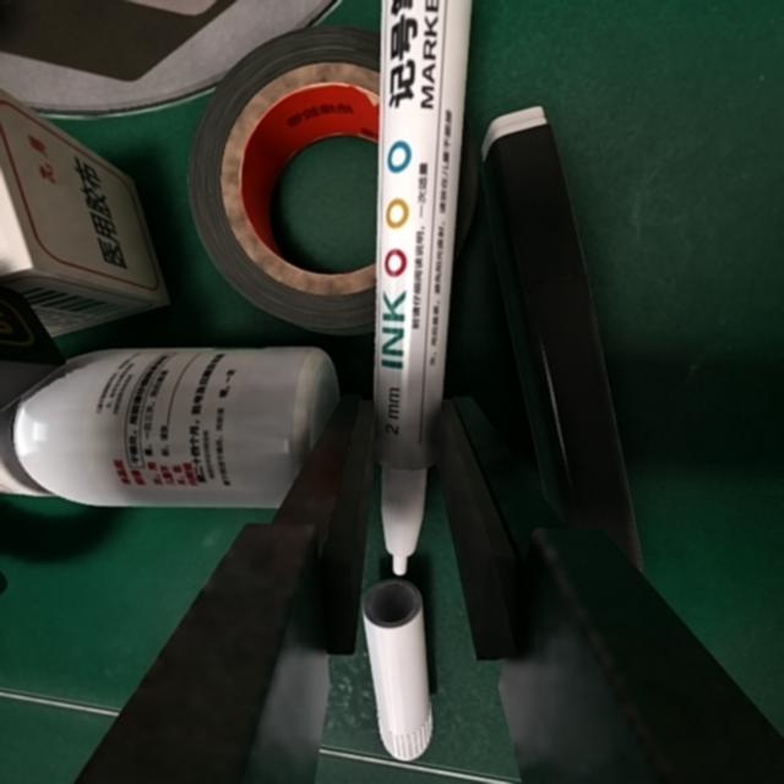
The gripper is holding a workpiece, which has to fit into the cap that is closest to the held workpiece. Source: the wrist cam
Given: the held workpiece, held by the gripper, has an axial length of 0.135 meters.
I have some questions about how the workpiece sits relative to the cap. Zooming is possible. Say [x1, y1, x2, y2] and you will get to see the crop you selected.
[320, 460, 510, 650]
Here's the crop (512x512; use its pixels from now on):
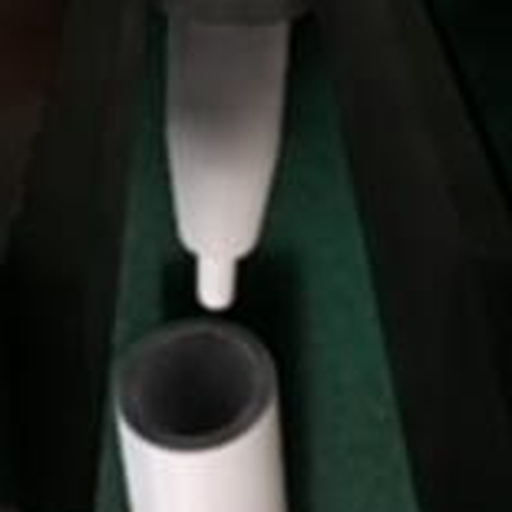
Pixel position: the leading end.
(215, 304)
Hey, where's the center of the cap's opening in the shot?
(194, 379)
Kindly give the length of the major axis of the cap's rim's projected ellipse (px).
124 px
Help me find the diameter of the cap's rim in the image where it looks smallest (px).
102 px
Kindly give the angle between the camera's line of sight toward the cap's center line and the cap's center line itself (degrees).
45.0 degrees
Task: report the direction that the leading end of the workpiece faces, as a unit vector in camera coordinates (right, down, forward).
[-0.03, 0.97, 0.25]
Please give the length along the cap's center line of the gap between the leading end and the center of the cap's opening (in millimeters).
5 mm
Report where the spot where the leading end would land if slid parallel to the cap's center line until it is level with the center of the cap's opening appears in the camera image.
(219, 346)
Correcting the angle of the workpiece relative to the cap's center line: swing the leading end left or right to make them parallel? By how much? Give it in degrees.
Right, 7.2 degrees
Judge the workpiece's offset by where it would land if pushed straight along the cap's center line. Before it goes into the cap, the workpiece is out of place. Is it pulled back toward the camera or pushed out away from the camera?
Pushed out
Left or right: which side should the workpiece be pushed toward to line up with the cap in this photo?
left
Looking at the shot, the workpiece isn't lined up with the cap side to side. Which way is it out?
Right
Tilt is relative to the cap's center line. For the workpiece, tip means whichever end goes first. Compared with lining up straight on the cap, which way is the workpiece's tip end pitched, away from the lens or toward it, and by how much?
Away from the lens, 2.2°
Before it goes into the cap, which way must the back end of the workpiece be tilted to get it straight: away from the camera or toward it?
The back end must be tilted 2.2° away from the camera.
